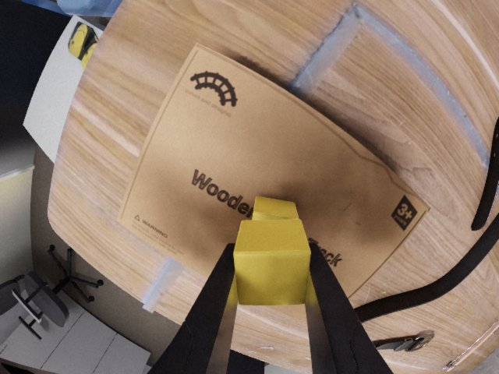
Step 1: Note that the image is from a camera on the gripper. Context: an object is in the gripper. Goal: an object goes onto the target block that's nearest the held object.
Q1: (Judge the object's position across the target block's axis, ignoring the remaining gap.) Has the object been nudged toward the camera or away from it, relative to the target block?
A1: Toward it
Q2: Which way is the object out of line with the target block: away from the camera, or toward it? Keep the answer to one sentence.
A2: It is out of line toward the camera.
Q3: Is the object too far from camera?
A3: No
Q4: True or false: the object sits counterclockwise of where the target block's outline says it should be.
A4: True.
